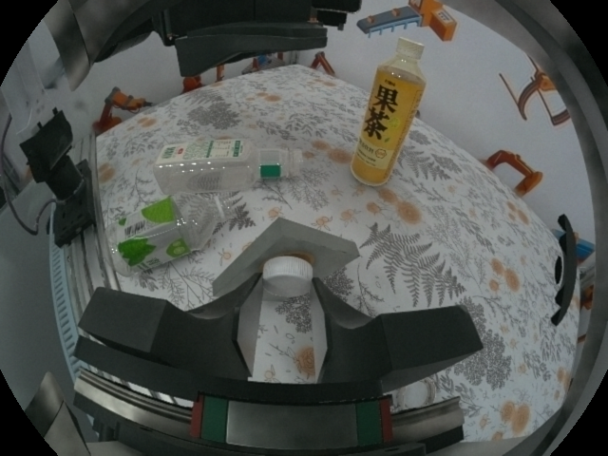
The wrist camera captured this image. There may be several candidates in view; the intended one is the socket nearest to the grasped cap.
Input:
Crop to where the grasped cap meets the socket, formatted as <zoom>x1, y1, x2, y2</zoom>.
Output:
<zoom>230, 210, 330, 310</zoom>
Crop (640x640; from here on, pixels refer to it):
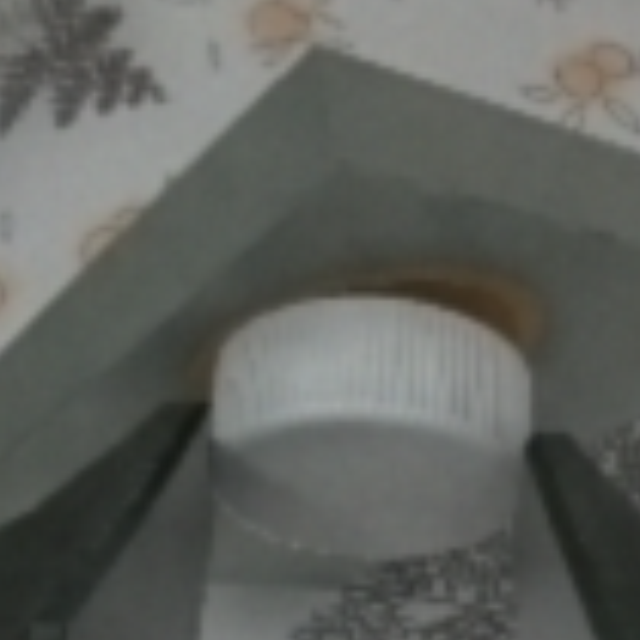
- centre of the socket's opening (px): (368, 358)
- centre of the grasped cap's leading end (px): (372, 384)
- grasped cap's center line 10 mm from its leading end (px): (368, 468)
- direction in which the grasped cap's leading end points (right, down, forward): [0.01, -0.75, 0.67]
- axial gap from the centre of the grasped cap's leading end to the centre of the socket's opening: 4.5 mm
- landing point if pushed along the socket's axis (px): (364, 346)
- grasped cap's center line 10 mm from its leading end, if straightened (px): (391, 472)

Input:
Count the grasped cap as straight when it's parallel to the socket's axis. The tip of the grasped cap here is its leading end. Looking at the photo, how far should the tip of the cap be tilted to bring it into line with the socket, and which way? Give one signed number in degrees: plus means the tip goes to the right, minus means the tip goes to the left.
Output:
-12.6°

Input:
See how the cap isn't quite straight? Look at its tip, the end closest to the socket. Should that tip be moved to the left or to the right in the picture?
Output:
Left

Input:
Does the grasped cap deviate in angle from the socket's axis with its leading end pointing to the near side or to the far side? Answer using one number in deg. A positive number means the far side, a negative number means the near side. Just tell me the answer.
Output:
8.4

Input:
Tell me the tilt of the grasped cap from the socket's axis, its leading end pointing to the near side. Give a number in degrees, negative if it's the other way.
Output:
-8.4
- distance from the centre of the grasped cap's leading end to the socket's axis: 3.2 mm
